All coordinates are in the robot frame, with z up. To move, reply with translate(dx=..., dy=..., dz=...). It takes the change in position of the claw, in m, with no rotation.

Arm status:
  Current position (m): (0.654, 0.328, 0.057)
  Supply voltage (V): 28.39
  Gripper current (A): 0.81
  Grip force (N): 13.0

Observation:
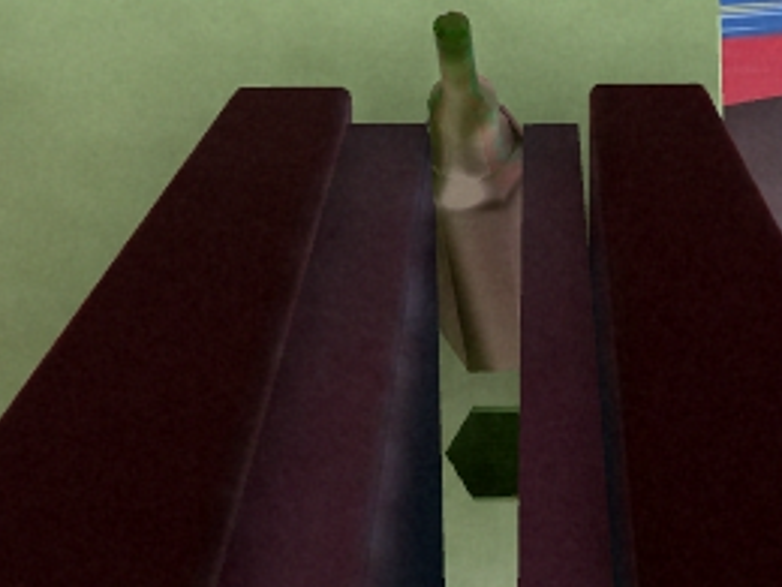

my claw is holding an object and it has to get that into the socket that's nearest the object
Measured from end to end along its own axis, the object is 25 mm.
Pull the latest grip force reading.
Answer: 13.0 N

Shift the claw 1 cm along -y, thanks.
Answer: translate(dx=0.000, dy=-0.010, dz=0.000)
